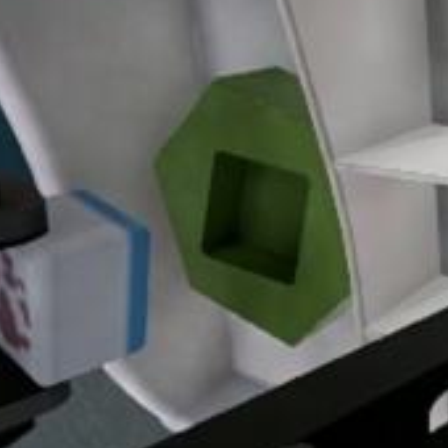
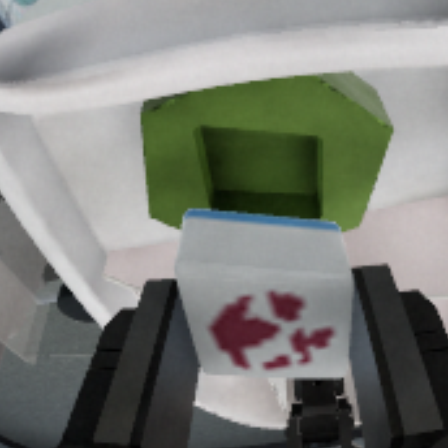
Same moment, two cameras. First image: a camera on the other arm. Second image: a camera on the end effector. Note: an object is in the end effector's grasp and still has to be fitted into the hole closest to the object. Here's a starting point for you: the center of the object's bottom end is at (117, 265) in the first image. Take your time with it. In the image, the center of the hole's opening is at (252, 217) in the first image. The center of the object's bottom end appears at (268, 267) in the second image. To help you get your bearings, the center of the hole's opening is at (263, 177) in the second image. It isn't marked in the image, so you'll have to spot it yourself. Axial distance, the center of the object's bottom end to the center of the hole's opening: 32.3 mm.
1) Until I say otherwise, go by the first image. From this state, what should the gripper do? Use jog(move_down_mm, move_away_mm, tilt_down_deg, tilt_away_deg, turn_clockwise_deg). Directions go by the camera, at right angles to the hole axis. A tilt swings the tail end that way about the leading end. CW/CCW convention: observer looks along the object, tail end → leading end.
jog(1.6, -2.8, 7, -10, 0)
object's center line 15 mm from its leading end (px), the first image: (32, 290)
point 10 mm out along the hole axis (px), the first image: (218, 231)
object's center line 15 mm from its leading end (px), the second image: (270, 319)
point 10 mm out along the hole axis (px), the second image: (265, 204)
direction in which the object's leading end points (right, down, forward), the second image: [0.02, -0.52, 0.86]
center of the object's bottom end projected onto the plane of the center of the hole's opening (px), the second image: (262, 168)
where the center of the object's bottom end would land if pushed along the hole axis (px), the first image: (243, 214)

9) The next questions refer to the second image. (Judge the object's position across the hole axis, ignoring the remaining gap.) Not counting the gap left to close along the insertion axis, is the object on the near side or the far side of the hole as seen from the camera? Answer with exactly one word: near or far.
near

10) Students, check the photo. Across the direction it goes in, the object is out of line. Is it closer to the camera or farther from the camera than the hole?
Closer
